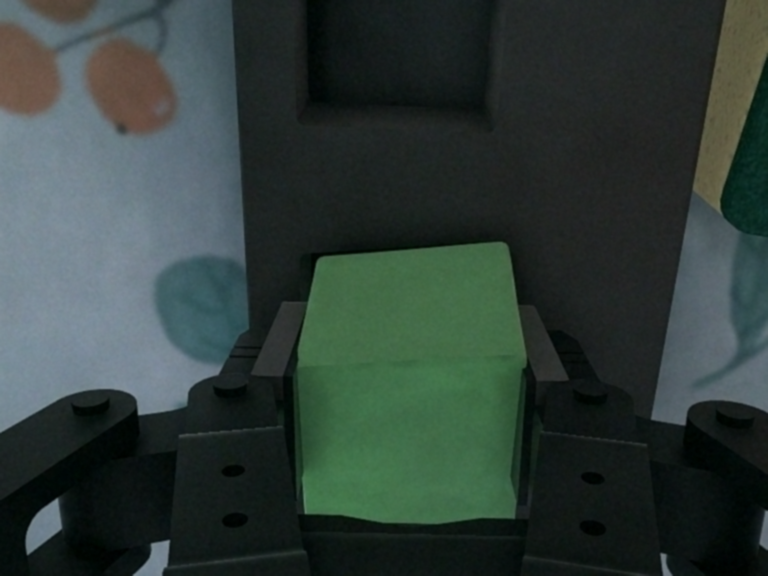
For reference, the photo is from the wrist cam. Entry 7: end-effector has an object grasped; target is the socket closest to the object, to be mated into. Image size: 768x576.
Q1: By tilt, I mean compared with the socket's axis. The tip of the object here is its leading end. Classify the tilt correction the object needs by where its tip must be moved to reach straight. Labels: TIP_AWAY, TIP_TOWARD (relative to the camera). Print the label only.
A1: TIP_AWAY

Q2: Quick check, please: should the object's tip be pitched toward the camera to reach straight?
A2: No

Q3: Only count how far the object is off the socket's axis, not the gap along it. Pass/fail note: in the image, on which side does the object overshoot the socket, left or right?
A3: Right

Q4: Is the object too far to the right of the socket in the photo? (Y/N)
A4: Y

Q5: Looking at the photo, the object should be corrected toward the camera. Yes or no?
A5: No
